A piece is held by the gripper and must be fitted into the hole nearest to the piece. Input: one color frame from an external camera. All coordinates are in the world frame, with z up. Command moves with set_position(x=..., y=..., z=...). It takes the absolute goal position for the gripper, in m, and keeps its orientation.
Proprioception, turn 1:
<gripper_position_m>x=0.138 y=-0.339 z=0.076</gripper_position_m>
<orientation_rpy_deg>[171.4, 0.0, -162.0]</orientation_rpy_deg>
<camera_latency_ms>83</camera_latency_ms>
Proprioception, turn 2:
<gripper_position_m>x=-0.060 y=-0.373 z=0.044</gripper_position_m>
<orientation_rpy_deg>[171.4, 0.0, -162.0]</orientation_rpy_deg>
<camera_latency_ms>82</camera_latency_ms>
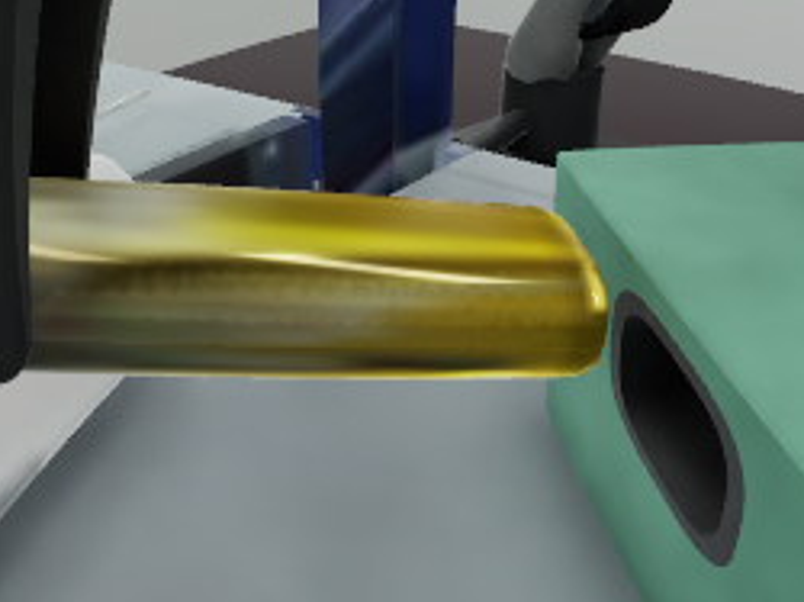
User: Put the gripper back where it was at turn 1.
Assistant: set_position(x=0.138, y=-0.339, z=0.076)
